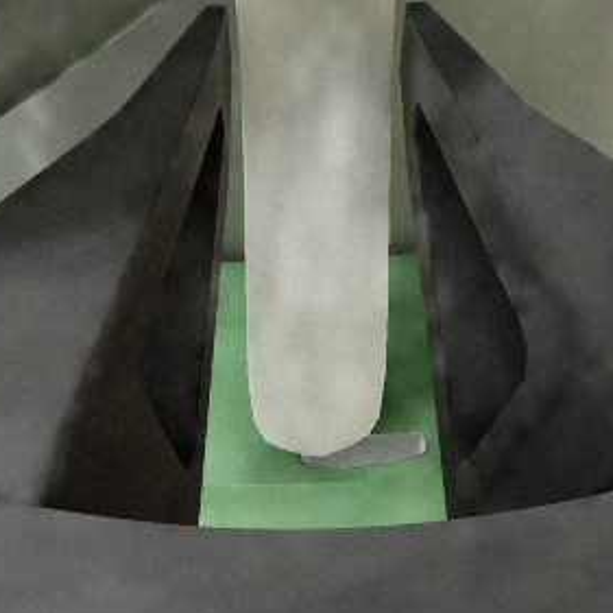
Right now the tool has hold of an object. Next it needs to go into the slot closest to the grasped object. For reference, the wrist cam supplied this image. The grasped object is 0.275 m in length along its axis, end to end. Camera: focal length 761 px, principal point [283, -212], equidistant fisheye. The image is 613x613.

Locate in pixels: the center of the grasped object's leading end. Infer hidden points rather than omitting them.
[316, 441]

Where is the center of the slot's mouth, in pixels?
[363, 450]

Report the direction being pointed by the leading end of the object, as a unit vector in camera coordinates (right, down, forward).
[0.02, 0.99, 0.15]

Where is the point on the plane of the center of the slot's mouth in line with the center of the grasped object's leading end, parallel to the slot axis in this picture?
[316, 449]

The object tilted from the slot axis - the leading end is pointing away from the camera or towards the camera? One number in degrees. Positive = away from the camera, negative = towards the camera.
-0.6

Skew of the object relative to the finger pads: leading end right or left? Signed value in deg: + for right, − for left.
0.3

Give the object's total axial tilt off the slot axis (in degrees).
0.7
